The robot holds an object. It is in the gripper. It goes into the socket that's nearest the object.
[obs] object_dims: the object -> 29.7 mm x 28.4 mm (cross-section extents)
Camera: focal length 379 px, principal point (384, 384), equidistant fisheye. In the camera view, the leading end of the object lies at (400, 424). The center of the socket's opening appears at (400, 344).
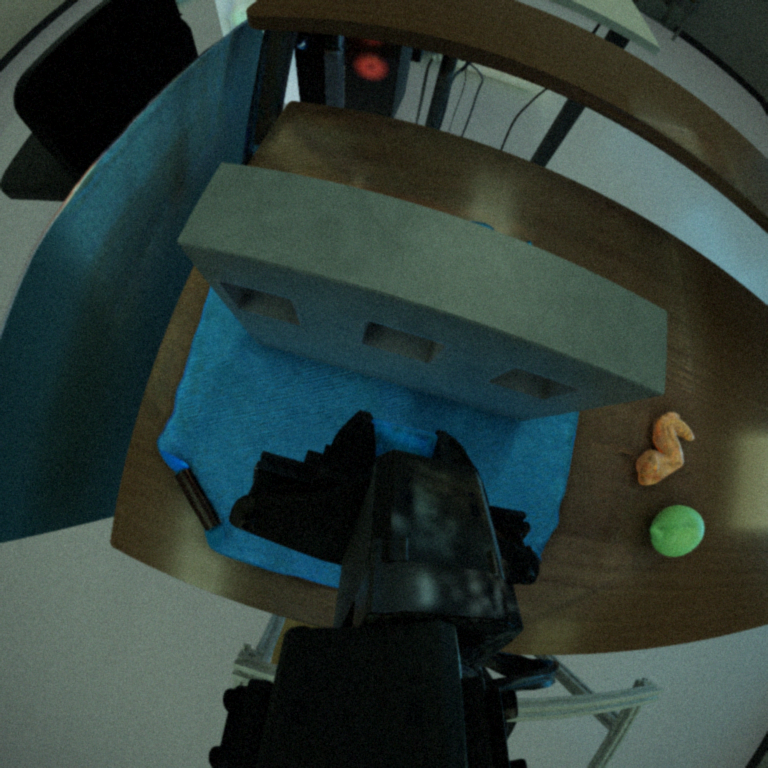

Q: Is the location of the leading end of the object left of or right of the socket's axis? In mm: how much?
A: 9.2 mm right
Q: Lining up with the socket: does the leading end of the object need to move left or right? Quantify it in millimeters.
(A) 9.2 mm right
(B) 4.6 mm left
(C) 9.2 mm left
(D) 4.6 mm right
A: C
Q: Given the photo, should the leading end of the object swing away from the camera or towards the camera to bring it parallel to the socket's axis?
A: away
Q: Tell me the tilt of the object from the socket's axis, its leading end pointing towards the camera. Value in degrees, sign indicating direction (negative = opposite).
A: 6
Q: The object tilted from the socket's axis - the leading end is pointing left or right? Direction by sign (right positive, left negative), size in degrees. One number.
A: -1
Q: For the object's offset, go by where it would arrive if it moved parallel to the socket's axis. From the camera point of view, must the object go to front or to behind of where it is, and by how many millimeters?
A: To front, 5.7 mm
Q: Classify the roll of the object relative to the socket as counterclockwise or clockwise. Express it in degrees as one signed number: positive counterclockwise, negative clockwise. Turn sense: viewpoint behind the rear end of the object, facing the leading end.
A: -3
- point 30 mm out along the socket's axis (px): (381, 410)
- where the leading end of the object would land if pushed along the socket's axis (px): (419, 353)
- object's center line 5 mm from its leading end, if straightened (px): (397, 435)
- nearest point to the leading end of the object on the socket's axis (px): (379, 417)
